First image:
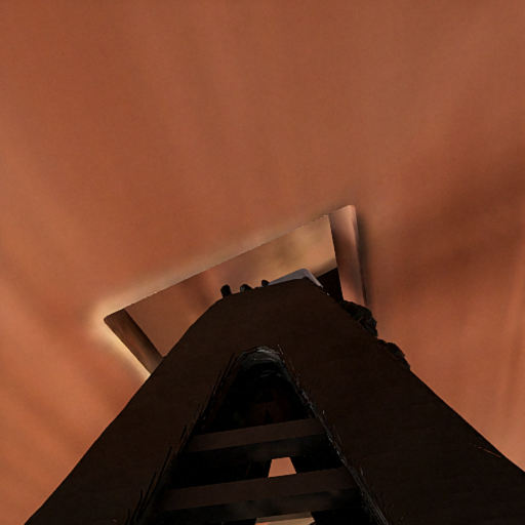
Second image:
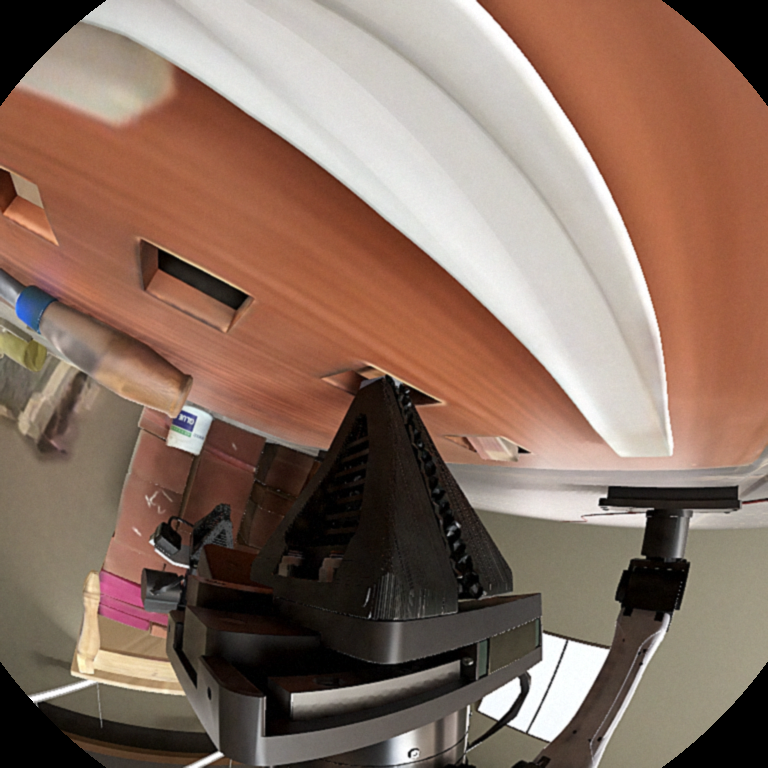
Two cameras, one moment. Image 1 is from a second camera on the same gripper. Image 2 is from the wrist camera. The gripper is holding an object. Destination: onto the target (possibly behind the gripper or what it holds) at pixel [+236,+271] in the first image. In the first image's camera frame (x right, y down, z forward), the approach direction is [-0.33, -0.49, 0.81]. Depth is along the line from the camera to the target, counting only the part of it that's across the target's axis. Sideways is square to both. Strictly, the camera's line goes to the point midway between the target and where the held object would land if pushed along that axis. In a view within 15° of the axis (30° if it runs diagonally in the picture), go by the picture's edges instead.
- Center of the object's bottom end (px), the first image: (265, 296)
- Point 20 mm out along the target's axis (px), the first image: (282, 357)
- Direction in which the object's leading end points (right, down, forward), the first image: [-0.28, -0.52, 0.81]
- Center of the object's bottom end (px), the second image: (382, 380)
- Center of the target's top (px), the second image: (397, 374)
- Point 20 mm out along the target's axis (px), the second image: (384, 424)
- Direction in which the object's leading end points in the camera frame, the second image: [0.23, -0.90, 0.36]
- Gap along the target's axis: 3.7 mm
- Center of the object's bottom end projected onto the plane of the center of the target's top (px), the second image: (385, 371)
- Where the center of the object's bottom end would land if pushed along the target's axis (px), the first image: (258, 283)
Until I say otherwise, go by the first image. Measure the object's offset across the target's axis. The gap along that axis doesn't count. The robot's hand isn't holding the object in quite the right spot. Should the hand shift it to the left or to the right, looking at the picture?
It should shift it to the left.
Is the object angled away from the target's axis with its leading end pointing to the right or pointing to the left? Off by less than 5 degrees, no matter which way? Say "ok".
ok
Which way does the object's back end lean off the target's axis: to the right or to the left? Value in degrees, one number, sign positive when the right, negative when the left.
-2.8
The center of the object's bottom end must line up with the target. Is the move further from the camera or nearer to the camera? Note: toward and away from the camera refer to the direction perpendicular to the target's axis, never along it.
Nearer
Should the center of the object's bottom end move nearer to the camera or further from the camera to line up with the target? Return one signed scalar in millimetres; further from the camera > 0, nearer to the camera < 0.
-4.3
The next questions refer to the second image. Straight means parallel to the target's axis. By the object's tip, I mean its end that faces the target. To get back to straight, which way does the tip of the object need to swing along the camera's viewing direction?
Toward the camera
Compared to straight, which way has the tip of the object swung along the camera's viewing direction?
Away from the camera
